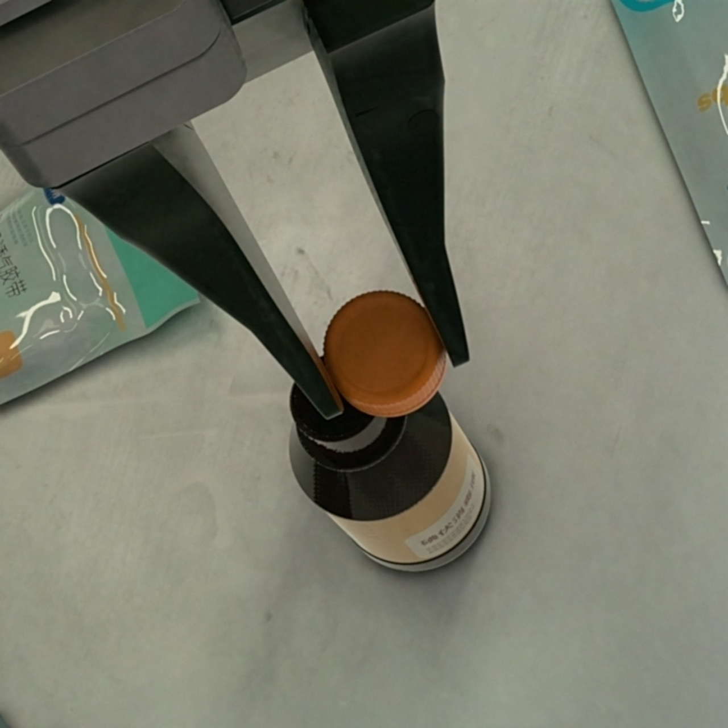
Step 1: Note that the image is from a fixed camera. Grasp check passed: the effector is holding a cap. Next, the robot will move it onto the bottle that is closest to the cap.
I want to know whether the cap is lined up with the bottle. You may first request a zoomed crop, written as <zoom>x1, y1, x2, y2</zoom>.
<zoom>240, 140, 630, 530</zoom>
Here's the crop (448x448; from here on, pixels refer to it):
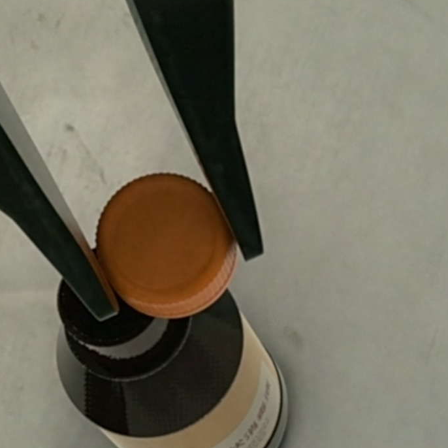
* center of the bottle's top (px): (108, 294)
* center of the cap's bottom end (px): (170, 251)
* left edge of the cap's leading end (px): (104, 256)
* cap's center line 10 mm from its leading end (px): (165, 243)
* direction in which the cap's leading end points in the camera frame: [0.13, 0.18, 0.98]
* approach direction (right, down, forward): [0.25, 0.34, 0.91]
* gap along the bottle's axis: 0.30 cm
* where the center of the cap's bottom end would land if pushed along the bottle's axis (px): (173, 256)

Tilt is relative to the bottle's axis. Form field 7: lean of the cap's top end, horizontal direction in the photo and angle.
Right, 6.4°

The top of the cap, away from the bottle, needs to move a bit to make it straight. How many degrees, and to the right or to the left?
6.4° to the left

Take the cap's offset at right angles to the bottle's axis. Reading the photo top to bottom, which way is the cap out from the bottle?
Toward the top

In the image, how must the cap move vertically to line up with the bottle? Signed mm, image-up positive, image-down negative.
-7.6 mm

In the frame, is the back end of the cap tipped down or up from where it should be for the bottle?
down

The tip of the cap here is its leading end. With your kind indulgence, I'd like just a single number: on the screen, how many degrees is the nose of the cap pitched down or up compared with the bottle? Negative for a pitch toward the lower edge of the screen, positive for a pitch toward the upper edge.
+10.3°
